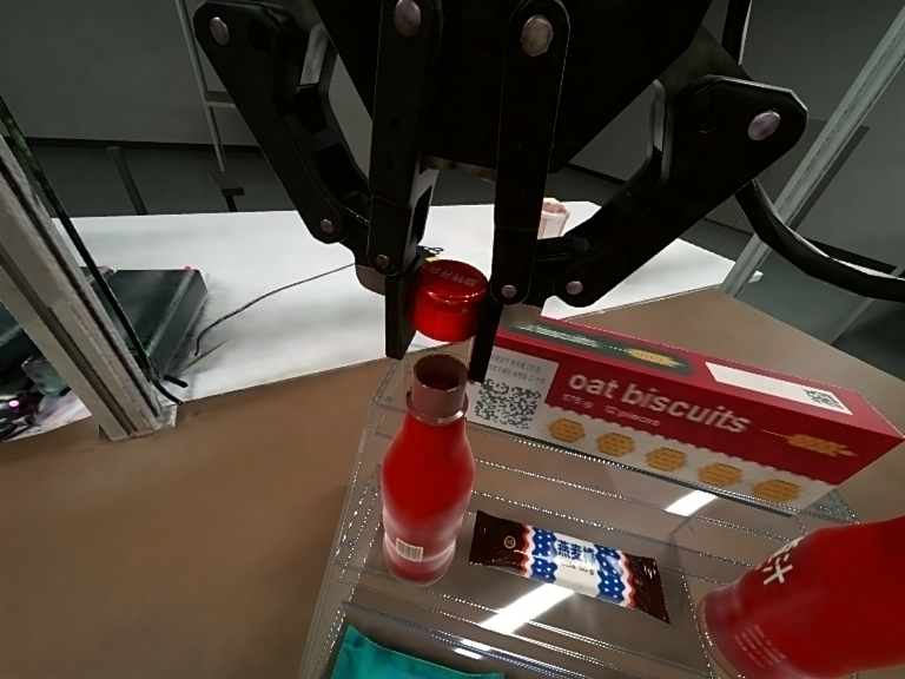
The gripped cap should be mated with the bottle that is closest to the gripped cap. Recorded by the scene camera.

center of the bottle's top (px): (440, 370)
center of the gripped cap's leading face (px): (446, 318)
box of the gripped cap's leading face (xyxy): [409, 297, 481, 343]
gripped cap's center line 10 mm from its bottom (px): (449, 297)
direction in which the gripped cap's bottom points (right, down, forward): [-0.13, 0.74, 0.66]
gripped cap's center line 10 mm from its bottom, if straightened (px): (448, 296)
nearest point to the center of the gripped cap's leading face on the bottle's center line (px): (446, 323)
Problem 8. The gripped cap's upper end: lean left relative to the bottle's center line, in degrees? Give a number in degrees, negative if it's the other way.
-2
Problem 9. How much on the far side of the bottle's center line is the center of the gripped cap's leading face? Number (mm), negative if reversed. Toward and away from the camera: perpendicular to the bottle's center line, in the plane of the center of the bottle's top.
3.1
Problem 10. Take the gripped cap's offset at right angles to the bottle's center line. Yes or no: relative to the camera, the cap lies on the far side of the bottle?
Yes
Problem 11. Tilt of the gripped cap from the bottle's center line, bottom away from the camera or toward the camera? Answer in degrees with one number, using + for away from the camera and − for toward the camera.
5
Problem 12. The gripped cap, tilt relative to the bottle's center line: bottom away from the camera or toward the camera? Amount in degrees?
away, 5°
